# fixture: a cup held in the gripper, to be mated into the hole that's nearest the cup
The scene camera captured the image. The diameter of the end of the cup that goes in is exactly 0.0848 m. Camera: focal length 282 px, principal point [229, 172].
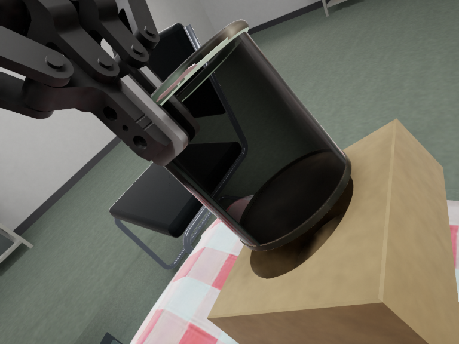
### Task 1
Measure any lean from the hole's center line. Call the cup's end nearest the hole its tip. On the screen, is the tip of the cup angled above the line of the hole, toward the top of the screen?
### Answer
No

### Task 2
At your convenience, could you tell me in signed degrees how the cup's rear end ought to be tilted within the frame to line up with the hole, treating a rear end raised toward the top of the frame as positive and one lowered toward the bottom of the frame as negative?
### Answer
-5°

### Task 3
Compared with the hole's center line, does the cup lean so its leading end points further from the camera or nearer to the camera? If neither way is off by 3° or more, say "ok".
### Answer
further

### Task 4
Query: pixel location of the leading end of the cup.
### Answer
[290, 197]

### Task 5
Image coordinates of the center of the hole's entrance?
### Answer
[296, 219]

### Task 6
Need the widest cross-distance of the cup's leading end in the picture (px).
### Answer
135 px

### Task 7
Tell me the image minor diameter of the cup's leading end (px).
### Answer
60 px

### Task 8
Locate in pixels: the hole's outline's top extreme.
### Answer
[343, 170]

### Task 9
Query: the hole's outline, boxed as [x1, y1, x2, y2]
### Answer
[250, 169, 353, 278]

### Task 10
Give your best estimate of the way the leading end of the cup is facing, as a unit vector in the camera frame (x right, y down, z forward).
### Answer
[0.67, 0.71, 0.22]

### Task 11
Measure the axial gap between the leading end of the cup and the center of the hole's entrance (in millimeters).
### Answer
13 mm

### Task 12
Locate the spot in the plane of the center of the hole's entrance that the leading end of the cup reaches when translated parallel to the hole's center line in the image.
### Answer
[304, 210]
